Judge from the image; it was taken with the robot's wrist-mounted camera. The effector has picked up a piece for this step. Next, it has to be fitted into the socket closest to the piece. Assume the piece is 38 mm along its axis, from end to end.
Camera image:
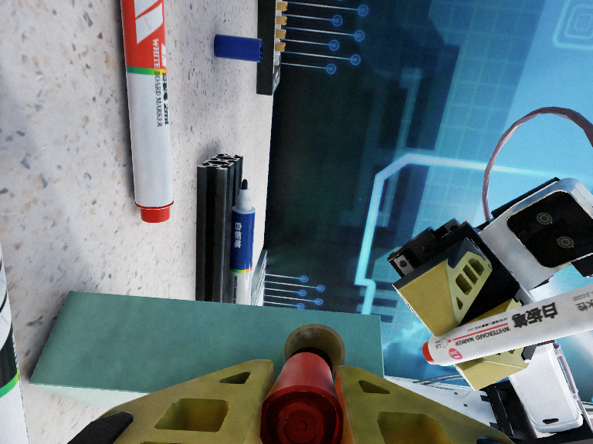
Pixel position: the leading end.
(306, 378)
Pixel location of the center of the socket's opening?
(315, 352)
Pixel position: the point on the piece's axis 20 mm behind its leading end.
(303, 400)
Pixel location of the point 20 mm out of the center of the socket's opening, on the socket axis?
(321, 333)
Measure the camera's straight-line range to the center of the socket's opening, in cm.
12.8 cm
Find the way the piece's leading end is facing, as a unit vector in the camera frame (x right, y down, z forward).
[0.05, 0.15, 0.99]
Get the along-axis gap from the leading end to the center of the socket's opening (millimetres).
5.1
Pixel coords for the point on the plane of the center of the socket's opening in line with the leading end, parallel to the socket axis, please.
(305, 381)
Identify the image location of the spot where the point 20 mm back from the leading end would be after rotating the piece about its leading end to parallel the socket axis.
(311, 361)
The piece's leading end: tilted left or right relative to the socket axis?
right
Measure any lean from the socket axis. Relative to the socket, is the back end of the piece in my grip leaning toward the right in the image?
No
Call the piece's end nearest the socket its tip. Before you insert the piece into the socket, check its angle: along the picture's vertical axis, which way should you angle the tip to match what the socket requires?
Down
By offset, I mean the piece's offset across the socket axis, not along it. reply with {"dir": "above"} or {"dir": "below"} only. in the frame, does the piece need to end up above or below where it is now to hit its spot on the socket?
{"dir": "above"}
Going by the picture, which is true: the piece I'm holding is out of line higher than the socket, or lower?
lower
